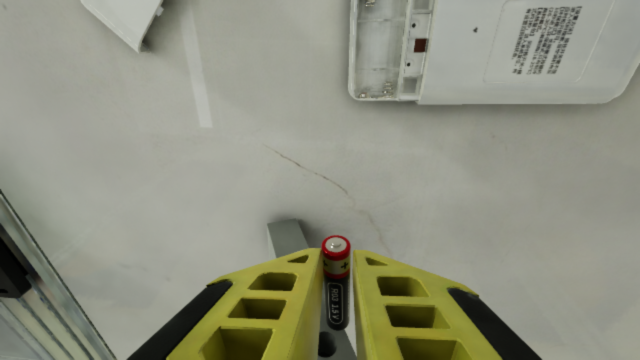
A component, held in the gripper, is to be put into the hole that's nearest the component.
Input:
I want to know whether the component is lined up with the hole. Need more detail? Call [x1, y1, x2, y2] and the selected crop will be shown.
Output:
[250, 230, 380, 360]
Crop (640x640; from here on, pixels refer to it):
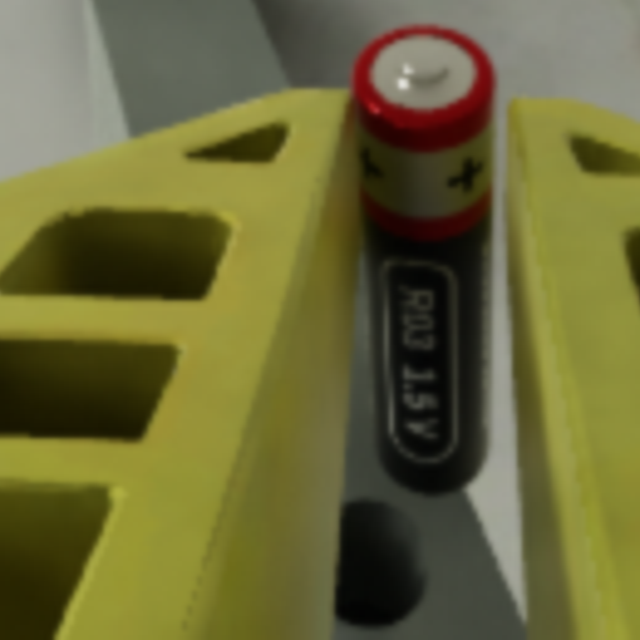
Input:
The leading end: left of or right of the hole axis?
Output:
right
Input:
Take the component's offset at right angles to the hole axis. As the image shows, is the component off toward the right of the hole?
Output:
Yes
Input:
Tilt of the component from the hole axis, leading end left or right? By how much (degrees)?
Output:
right, 5°
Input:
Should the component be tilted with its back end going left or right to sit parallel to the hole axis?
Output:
right
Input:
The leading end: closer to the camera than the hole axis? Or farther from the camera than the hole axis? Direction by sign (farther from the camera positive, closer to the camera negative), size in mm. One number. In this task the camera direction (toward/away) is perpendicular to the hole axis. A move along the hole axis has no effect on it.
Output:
2.6
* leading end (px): (431, 442)
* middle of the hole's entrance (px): (369, 561)
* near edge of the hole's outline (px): (360, 627)
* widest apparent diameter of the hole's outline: 130 px
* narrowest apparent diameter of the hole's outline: 121 px
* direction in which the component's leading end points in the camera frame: [0.05, 0.87, 0.50]
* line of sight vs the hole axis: 28°
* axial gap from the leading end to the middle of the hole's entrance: 15.3 mm
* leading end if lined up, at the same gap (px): (378, 462)
